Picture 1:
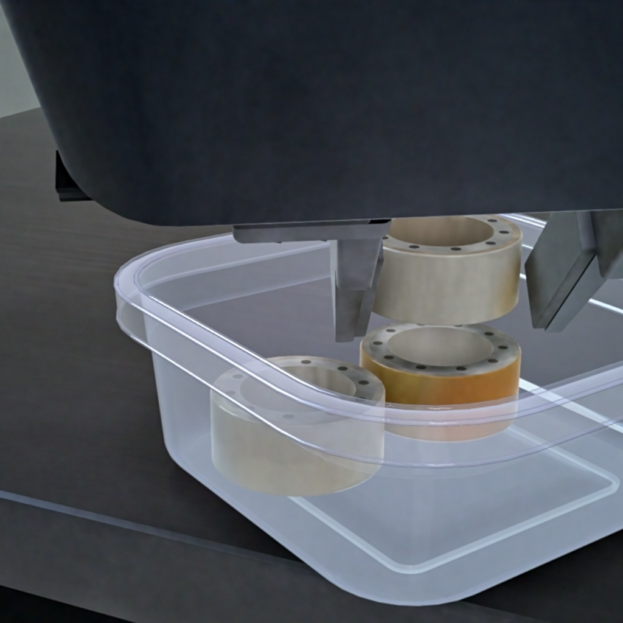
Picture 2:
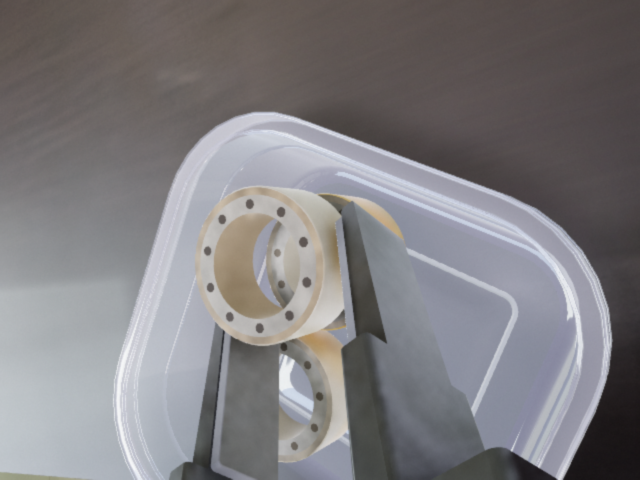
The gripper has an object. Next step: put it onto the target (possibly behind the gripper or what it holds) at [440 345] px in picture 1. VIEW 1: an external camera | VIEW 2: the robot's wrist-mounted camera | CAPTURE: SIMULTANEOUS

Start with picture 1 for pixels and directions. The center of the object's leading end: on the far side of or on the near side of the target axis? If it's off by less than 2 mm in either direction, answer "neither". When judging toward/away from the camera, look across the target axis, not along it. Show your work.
Picture 1: leading end at (436, 296), target at (440, 345)
Picture 2: leading end at (292, 262), target at (320, 261)
Let g be the gap along the axis, d the offset away from picture 1's camera, and s the offset to the right in picture 1
s ≈ -1.5 mm
In picture 1 it looks 12.3 mm out along the axis: 0.93 g + 0.37 d = 12.3
In picture 2 it looks -0.4 mm across the axis (down is positive): -0.93 d - 0.36 s = -0.4
Solving: g = 12.8 mm, d = 1.0 mm
=> neither
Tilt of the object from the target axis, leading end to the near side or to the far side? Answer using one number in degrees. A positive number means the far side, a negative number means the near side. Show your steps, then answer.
If it were straight, the object would be seen about 71° from end-on
It's seen about 70° from end-on
Its tail end leans 71 - 70 = 1° to the near side, so its leading end points to the far side
=> 1
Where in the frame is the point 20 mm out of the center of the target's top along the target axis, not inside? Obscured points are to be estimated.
(443, 270)
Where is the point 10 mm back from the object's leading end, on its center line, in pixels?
(437, 259)
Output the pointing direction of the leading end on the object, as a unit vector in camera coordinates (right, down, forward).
[0.00, 0.93, 0.36]
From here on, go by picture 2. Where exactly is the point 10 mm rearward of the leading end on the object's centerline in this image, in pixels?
(272, 264)
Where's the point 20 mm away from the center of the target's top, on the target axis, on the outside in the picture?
(283, 264)
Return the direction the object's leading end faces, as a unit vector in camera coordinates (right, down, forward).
[0.50, -0.02, 0.87]
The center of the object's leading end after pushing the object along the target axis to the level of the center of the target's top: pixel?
(315, 260)
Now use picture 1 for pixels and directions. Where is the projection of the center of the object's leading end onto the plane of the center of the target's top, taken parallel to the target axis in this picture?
(434, 343)
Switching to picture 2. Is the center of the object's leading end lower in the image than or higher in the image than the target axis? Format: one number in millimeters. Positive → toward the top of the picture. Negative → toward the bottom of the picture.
0.4
